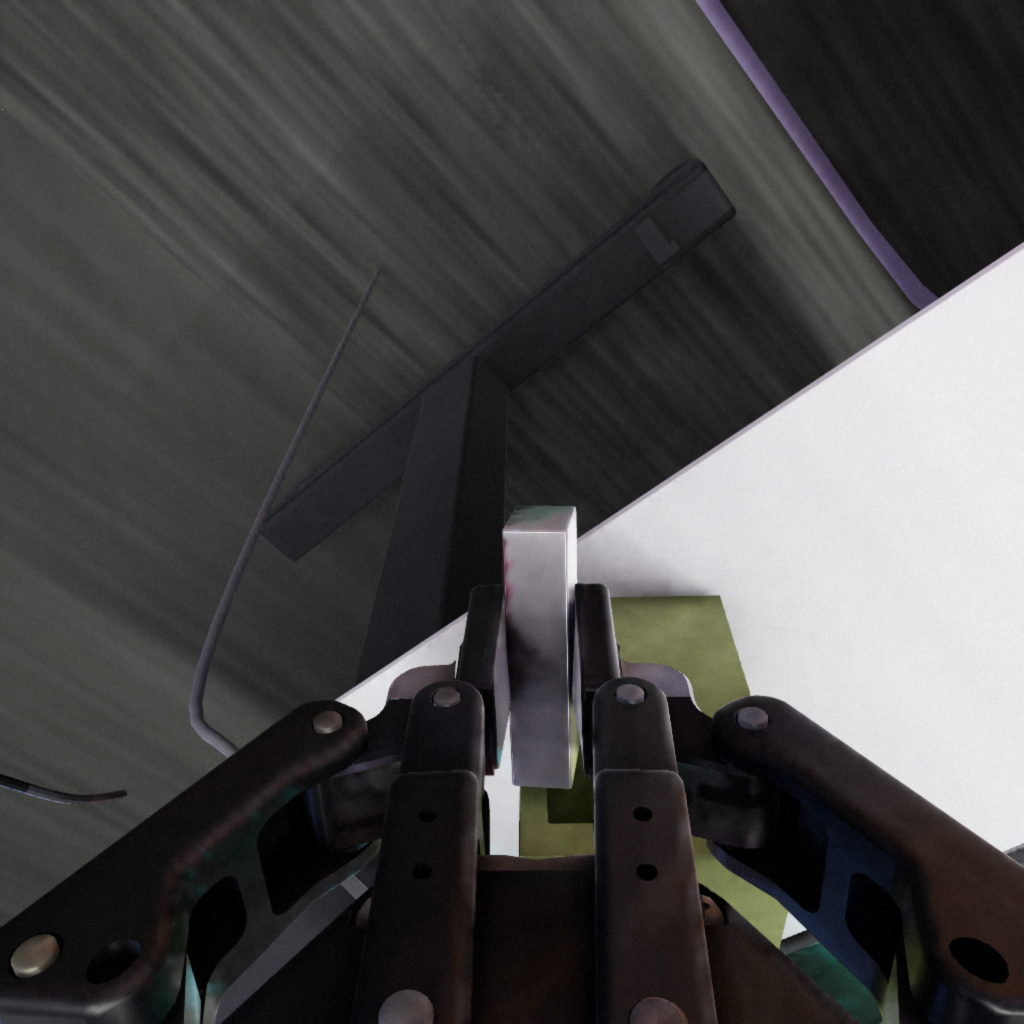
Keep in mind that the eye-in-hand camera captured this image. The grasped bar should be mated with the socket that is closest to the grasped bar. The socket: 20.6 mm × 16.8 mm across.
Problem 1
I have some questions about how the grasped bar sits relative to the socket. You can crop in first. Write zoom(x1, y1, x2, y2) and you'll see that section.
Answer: zoom(330, 490, 720, 880)
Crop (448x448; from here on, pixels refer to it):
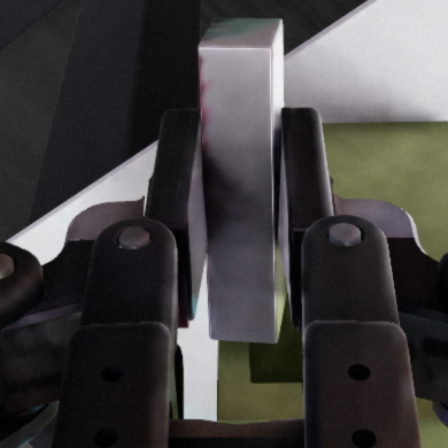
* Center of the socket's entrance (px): [291, 338]
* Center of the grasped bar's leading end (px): [249, 317]
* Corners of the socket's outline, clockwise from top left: [247, 297], [330, 296], [339, 382], [249, 383]
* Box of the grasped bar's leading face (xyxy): [208, 291, 287, 346]
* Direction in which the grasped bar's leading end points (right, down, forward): [0.04, 0.95, 0.30]
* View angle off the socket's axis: 39°
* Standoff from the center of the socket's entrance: 5.2 mm
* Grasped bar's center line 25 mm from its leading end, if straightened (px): [246, 223]
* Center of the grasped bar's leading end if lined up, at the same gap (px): [291, 319]
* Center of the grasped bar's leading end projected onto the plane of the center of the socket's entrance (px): [249, 335]
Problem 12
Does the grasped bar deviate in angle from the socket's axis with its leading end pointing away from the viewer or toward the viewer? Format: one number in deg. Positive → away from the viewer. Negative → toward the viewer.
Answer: -15
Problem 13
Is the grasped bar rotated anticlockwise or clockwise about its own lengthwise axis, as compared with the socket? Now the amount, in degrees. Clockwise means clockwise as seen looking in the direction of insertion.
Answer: 9° clockwise
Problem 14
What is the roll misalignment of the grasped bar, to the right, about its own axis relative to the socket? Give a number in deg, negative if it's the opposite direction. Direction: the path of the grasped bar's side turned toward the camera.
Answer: -9
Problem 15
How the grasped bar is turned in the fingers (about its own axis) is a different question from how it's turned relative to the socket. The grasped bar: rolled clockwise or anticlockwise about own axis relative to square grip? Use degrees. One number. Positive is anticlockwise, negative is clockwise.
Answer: -8
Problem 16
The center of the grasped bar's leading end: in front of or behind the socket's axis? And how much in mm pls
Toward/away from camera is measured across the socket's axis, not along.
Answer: 0.5 mm behind
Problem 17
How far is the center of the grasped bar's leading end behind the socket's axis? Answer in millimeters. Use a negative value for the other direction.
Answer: 0.5
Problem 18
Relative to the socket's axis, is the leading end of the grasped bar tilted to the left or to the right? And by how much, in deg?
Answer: 1° right
